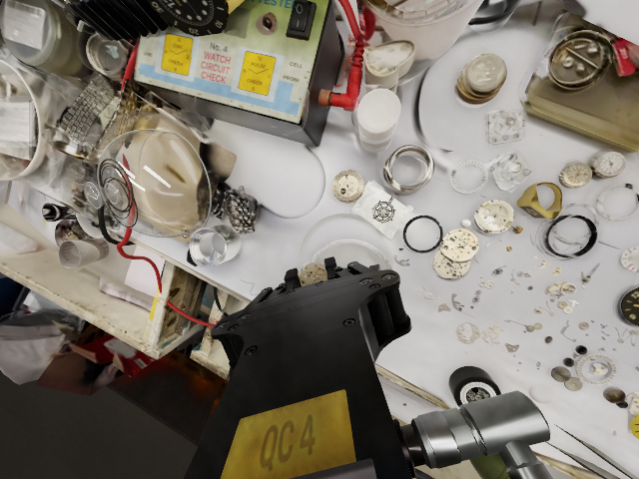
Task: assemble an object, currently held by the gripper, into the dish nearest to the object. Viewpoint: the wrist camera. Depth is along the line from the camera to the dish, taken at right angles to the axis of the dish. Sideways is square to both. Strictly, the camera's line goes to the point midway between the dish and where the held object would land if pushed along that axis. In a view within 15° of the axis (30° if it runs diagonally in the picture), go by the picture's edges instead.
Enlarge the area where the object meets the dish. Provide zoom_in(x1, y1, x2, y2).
zoom_in(250, 130, 490, 370)
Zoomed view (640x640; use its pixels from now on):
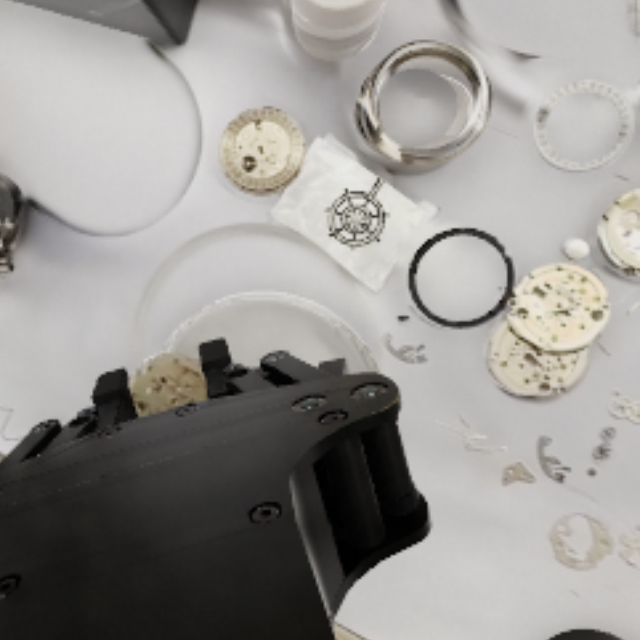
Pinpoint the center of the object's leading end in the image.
(174, 398)
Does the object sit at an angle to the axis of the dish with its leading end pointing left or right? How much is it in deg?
3 degrees left
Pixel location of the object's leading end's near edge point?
(194, 357)
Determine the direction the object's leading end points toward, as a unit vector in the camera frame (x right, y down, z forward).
[0.18, -0.18, 0.97]
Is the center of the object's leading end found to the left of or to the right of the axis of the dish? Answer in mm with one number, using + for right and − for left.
-25.3
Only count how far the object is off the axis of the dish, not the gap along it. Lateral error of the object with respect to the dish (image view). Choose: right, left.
Left
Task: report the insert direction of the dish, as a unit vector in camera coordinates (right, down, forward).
[0.20, -0.11, 0.97]
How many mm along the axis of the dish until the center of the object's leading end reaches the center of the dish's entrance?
Unclear from this far: probably 20 to 41 mm. A closer look would help.
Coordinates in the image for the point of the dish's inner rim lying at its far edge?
(211, 511)
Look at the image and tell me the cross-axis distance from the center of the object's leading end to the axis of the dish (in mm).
25.3
